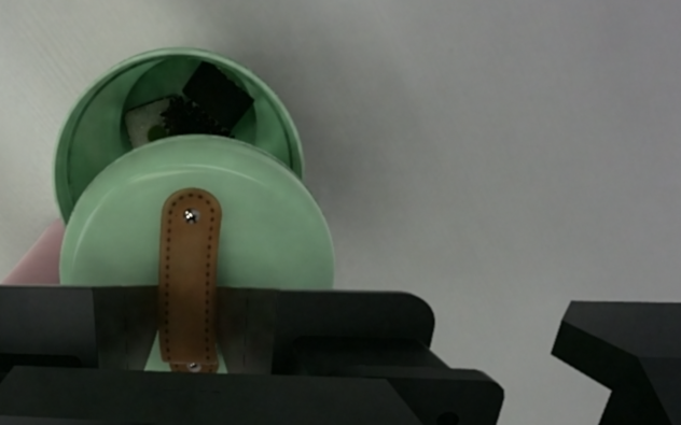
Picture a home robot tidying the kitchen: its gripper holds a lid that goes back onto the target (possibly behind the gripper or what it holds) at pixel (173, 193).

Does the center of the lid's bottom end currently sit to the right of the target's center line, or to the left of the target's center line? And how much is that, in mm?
11.4 mm right
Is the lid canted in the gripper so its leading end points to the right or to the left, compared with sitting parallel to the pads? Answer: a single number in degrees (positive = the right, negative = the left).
0
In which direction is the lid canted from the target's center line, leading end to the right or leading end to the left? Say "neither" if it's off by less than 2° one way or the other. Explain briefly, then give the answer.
Leading end at (192, 270)
30 mm back along its center line: (192, 306)
If it were straight, that would be at (190, 309)
The difference has a component of 1.7 px to the right
At about 2.75 px/mm, that's 1.7 / 2.75 = 0.6 mm
Its back end leans asin(0.6 / 30) = 1° that way, so its leading end points to the left
Answer: neither
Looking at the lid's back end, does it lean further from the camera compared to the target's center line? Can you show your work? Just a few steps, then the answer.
If it were straight, the lid would be seen about 29° from end-on
It's seen about 26° from end-on
Its back end leans 29 - 26 = 3° nearer to the camera, so its leading end points further from the camera
Answer: no
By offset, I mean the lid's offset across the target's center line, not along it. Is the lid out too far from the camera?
Yes
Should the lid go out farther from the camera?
No
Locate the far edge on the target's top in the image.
(164, 298)
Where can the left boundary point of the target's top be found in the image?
(50, 181)
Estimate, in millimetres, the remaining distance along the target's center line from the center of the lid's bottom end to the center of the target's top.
7.0 mm
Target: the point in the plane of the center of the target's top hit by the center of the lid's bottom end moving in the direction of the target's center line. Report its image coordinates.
(193, 262)
